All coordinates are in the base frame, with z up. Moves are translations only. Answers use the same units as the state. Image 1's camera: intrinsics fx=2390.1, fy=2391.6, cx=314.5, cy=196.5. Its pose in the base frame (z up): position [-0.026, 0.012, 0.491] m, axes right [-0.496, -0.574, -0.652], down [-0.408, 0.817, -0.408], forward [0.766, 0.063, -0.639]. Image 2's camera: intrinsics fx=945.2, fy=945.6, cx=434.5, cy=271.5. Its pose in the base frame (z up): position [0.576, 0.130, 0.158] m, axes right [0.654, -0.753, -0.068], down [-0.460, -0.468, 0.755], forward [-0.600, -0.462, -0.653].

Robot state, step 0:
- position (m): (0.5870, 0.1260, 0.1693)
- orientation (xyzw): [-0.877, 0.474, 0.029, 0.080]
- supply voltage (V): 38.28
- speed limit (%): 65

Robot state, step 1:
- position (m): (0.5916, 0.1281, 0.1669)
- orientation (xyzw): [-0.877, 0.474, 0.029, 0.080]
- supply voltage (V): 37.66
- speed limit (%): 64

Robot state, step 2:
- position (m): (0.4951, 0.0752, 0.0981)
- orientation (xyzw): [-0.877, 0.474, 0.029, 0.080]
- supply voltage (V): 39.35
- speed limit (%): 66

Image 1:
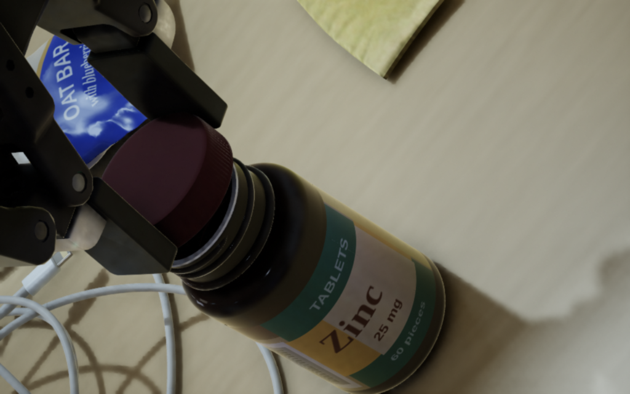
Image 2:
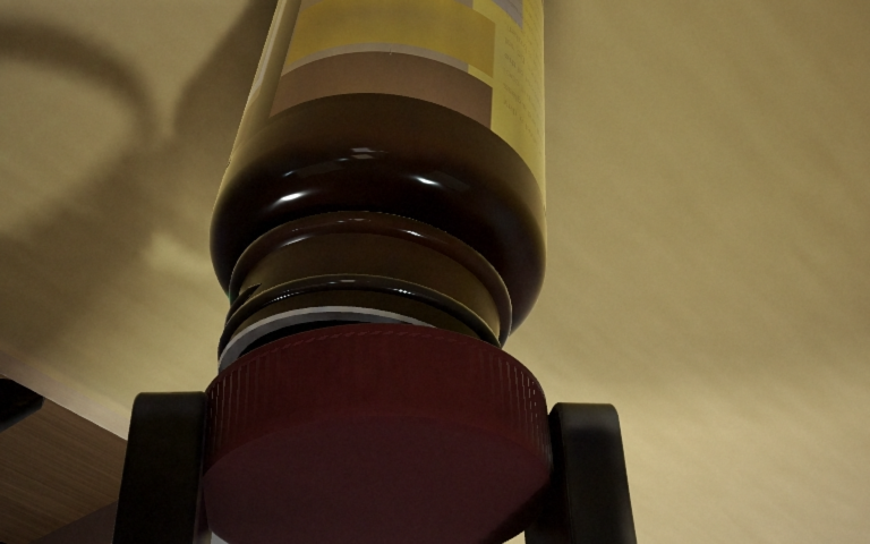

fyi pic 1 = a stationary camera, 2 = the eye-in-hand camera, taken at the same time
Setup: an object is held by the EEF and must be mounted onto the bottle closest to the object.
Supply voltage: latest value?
39.35 V

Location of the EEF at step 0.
(0.5870, 0.1260, 0.1693)

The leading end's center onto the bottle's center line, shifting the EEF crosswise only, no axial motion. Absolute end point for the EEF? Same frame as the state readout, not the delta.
(0.4921, 0.0760, 0.0981)

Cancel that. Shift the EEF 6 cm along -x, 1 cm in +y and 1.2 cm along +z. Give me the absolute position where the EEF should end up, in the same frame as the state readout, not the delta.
(0.4351, 0.0852, 0.1101)
